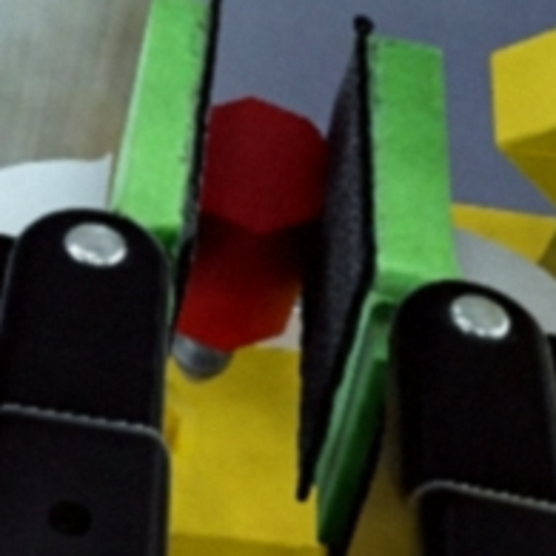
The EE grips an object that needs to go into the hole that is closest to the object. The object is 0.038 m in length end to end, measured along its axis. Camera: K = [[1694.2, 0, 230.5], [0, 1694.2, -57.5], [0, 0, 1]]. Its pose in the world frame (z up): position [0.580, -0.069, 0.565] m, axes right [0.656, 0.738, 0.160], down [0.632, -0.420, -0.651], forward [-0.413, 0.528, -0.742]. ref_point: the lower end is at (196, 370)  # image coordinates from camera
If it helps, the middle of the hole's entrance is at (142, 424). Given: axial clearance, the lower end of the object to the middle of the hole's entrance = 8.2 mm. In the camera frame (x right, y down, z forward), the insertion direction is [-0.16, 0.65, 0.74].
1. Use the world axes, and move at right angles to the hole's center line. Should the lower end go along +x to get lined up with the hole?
no
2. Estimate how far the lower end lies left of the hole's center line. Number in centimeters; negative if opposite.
-0.40
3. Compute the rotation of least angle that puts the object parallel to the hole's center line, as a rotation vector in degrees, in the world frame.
[3, 3, 0]
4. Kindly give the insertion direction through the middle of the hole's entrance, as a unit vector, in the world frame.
[0.00, 0.00, -1.00]
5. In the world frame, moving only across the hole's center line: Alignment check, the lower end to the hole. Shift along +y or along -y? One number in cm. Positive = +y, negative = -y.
-0.56
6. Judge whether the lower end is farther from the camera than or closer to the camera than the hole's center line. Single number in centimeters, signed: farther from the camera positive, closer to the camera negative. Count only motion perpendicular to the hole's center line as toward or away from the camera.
0.41
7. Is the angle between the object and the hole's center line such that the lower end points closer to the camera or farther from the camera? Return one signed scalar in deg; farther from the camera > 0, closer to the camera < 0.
-4.4
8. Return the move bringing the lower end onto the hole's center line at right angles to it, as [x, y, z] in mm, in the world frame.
[-1.0, -5.6, 0.0]
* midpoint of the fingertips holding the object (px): (259, 118)
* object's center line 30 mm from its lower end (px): (242, 210)
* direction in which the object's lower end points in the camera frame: [-0.17, 0.71, 0.69]
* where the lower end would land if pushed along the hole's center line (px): (185, 403)
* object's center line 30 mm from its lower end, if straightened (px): (240, 229)
